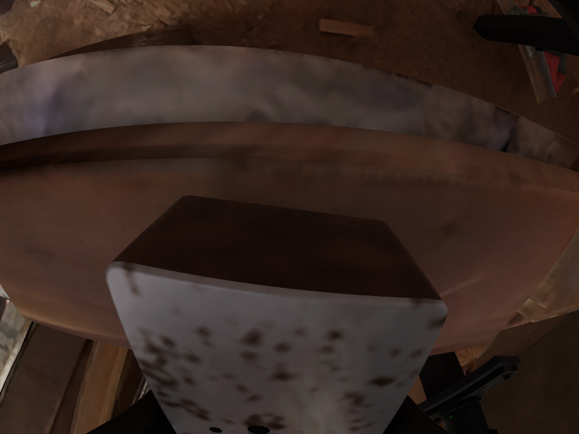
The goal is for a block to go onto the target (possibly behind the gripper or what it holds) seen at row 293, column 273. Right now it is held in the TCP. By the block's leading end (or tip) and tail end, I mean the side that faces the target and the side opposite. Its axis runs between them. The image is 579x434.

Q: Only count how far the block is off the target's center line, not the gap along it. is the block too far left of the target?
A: no
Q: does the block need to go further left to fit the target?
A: yes
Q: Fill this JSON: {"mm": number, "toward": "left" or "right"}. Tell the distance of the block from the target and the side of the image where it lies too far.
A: {"mm": 2.0, "toward": "right"}
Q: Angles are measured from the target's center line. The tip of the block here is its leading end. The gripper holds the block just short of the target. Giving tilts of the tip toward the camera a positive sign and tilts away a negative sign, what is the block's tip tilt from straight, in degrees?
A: -12°
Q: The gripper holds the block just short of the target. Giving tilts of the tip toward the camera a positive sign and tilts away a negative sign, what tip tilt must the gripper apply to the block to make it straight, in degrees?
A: +12°
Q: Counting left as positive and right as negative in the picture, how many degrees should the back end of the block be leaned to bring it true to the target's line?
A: -4°
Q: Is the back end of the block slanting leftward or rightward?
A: It slants leftward.
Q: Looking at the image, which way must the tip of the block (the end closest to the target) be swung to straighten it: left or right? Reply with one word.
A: left
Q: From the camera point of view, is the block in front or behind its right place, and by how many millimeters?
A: Behind, 11.0 mm
